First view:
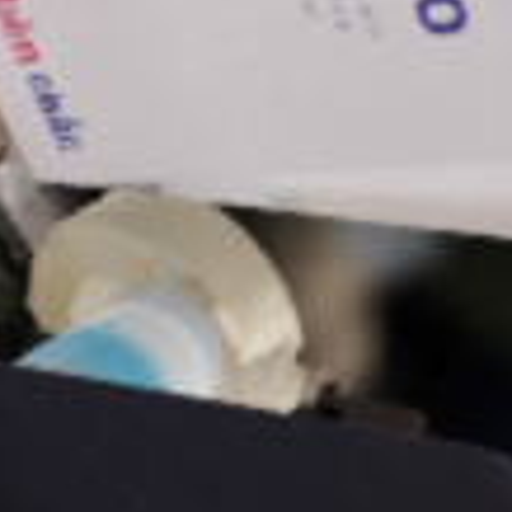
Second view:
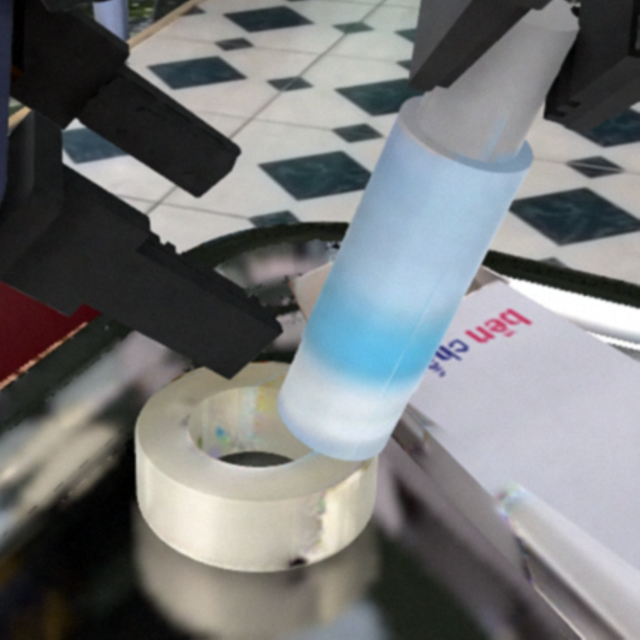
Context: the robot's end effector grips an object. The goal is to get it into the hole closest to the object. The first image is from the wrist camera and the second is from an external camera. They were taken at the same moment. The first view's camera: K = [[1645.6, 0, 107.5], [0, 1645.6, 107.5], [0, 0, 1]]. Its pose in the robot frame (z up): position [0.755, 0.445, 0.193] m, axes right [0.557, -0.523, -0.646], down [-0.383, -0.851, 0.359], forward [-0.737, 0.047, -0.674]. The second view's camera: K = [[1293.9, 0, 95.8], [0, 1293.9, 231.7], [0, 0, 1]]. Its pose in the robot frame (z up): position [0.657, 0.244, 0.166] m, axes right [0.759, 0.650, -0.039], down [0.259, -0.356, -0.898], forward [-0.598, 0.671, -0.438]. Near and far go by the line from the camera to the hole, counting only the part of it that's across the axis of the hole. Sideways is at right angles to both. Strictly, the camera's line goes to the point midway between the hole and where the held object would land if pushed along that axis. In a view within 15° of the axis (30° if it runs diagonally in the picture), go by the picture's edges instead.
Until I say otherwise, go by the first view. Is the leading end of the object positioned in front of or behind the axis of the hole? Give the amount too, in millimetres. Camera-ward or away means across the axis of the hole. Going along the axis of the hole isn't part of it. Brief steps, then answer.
The first view: leading end at [159, 355], hole at [131, 352]
The second view: leading end at [332, 417], hole at [255, 425]
Let g be the gap along the axis, d the offset away from the first view's camera, and s the offset downward in the first view
s ≈ 3.0 mm
In the first view it looks -3.3 mm out along the axis: 0.78 g + 0.62 d = -3.3
In the second view it looks 13.9 mm across the axis (right is positive): -0.89 d - 0.45 s = 13.9
Solving: g = 9.4 mm, d = -17.1 mm
Final answer: in front, 17.1 mm
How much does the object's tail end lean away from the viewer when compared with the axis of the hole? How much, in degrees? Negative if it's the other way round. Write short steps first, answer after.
If it were straight, the object would be seen about 51° from end-on
It's seen about 33° from end-on
Its tail end leans 51 - 33 = 18° toward the viewer, so its leading end points away from the viewer
Final answer: -18
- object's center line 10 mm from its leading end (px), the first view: [130, 375]
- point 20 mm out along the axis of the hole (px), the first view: [51, 409]
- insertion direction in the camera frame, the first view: [0.65, -0.36, 0.67]
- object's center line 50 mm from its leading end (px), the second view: [434, 199]
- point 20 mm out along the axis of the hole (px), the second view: [257, 337]
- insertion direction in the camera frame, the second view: [0.04, 0.90, 0.44]
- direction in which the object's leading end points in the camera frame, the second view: [-0.23, 0.79, 0.57]
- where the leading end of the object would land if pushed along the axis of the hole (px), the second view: [330, 460]
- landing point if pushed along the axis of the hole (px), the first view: [196, 327]
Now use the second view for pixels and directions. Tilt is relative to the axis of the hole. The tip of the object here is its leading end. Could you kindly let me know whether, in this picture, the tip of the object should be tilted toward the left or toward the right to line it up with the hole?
The tip should be tilted toward the right.
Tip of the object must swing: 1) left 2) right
2
